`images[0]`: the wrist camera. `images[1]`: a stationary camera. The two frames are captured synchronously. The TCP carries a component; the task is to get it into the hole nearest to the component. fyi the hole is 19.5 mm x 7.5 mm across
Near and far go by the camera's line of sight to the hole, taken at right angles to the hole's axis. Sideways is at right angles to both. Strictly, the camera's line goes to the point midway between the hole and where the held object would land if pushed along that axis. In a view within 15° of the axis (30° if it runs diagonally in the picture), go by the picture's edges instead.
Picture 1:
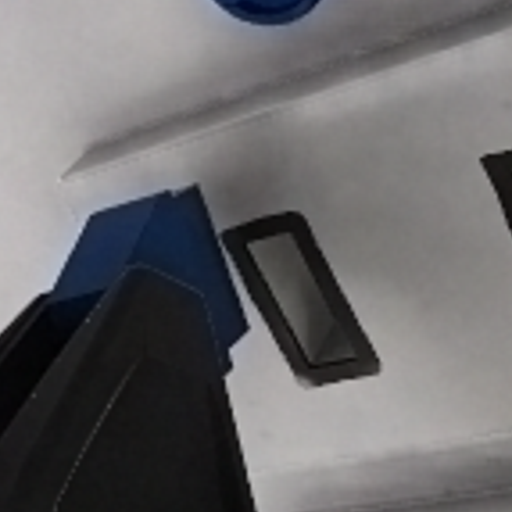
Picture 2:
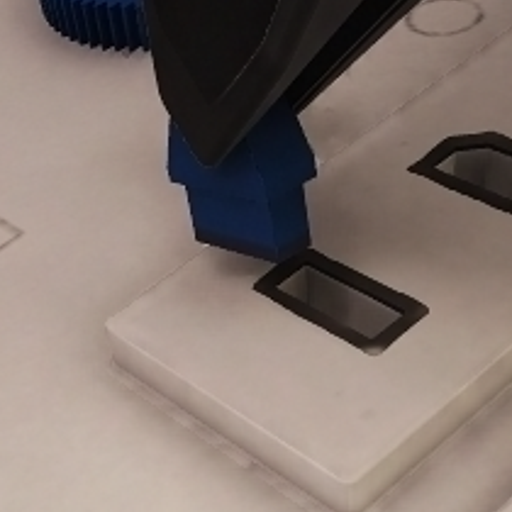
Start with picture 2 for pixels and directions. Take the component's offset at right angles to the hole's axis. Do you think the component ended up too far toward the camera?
No
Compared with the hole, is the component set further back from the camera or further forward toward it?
Further back
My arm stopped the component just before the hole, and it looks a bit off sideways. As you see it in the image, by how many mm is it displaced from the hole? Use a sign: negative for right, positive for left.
+12 mm
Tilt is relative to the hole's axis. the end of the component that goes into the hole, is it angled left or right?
right
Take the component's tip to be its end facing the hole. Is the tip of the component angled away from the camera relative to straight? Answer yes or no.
no
